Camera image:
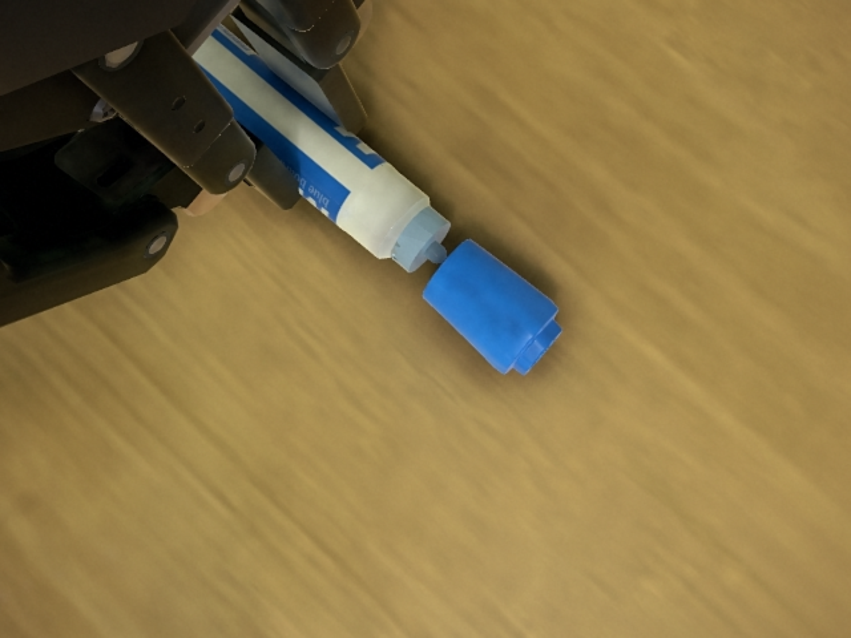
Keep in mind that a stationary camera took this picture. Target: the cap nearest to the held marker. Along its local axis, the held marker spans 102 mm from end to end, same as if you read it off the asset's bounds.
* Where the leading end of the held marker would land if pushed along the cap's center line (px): (449, 264)
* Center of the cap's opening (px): (446, 267)
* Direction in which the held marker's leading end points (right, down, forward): [0.75, 0.64, -0.14]
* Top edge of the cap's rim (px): (467, 241)
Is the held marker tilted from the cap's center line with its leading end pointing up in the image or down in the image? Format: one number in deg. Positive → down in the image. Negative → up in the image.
0
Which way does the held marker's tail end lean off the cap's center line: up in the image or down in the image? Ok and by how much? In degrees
0°
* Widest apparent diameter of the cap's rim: 66 px
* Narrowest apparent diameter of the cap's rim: 10 px
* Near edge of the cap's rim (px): (442, 264)
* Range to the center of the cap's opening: 20.5 cm
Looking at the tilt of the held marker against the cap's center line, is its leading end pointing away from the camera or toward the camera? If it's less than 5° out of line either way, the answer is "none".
none
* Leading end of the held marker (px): (444, 260)
